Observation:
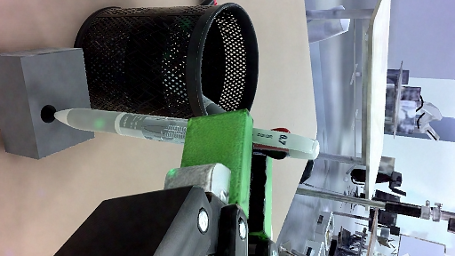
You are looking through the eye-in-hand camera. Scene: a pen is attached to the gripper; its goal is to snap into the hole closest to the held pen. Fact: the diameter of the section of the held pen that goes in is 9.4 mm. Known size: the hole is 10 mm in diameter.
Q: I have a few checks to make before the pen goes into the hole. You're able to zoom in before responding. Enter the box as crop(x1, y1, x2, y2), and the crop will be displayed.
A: crop(20, 90, 120, 190)
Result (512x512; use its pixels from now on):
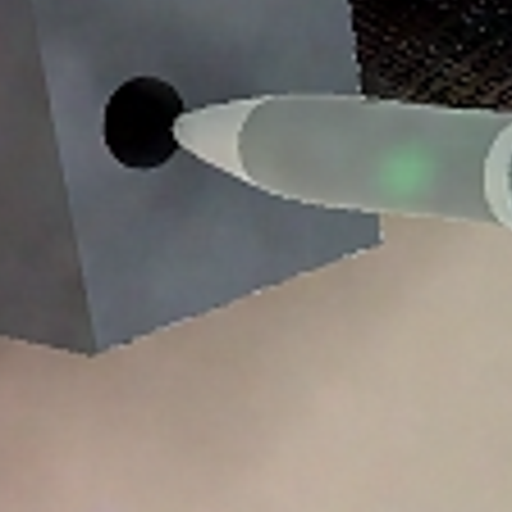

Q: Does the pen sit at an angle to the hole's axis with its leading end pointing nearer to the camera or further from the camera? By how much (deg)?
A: 5° further

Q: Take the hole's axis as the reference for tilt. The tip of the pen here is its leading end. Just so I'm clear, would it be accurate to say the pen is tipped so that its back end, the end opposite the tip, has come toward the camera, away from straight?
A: Yes
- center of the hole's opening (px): (145, 123)
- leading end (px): (186, 129)
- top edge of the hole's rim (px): (152, 76)
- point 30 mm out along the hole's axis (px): (351, 153)
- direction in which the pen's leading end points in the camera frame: [-0.84, -0.10, 0.53]
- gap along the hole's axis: 6.5 mm
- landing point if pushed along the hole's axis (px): (144, 123)
